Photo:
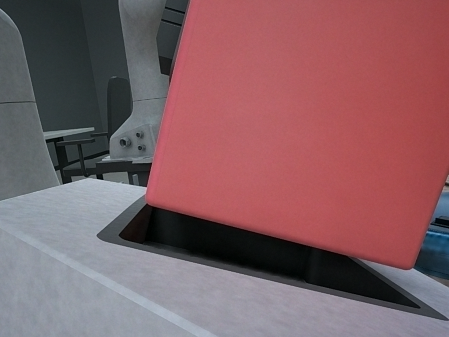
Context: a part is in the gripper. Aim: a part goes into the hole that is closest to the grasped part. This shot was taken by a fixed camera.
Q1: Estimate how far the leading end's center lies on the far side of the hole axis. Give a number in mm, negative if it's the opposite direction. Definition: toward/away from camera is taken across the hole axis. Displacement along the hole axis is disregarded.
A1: 1.9
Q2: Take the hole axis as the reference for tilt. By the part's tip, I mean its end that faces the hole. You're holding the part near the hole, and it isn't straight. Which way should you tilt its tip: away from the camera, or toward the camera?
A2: toward
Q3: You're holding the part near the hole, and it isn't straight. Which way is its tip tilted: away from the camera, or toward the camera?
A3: away
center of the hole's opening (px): (248, 234)
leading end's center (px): (256, 208)
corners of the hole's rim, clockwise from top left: (154, 194), (313, 232), (428, 311), (114, 238)
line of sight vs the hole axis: 78 degrees
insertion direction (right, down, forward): [-0.24, 0.97, 0.09]
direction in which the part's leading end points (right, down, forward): [-0.26, 0.95, 0.15]
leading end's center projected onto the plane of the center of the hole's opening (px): (249, 233)
